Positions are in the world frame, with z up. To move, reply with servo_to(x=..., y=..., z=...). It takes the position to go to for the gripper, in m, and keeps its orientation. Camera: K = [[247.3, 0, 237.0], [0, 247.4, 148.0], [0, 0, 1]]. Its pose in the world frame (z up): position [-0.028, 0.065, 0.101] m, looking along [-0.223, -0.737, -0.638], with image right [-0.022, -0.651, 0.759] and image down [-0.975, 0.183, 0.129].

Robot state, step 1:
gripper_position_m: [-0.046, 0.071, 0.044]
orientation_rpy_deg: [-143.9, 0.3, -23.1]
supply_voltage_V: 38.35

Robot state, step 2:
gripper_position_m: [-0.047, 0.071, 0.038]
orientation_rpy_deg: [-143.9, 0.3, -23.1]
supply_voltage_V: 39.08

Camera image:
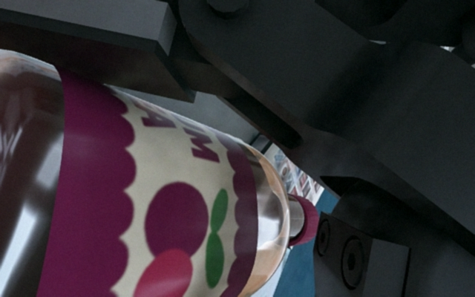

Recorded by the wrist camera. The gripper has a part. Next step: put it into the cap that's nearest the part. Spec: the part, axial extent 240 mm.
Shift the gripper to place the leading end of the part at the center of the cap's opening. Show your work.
Now at [-0.047, 0.071, 0.038]
Move by [-0.004, -0.003, -0.002]
x: -0.047 - 0.004 = -0.051
y: 0.071 - 0.003 = 0.068
z: 0.038 - 0.002 = 0.036
=> servo_to(x=-0.051, y=0.068, z=0.036)
